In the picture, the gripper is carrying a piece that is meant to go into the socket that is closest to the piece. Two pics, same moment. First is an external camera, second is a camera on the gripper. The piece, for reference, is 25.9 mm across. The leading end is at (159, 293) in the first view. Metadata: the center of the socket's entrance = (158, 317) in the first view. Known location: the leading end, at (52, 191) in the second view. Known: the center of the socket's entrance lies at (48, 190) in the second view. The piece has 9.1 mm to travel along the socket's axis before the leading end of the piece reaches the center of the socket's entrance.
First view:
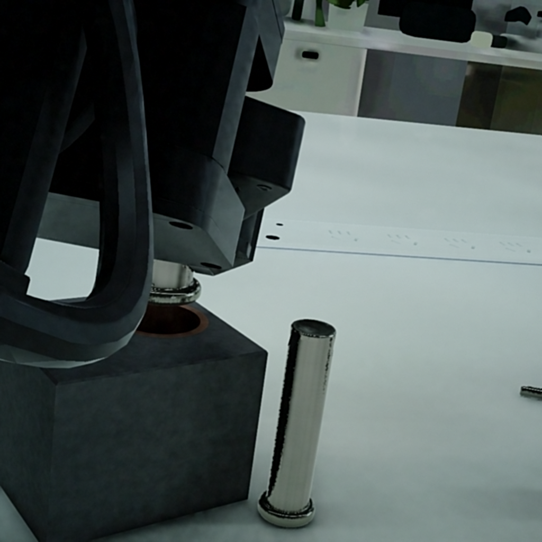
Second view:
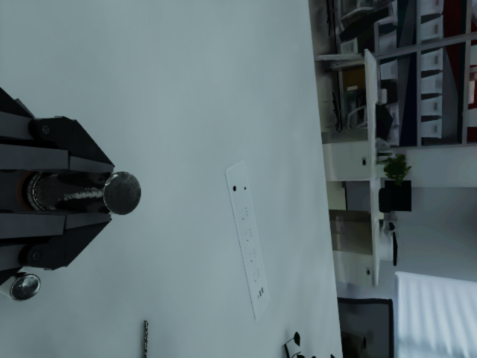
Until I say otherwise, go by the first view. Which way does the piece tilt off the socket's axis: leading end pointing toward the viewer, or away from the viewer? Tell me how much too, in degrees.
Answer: Toward, 0.5°

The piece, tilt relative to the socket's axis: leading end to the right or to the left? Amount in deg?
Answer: Left, 0.2°

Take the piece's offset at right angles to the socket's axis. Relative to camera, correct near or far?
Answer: Far

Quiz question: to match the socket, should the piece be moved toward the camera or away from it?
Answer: Away from it
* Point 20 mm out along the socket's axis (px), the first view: (164, 258)
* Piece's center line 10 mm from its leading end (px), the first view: (162, 263)
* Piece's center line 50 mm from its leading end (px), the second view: (104, 192)
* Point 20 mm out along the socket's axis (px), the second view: (66, 191)
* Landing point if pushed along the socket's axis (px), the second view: (44, 191)
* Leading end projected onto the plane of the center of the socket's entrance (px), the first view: (157, 320)
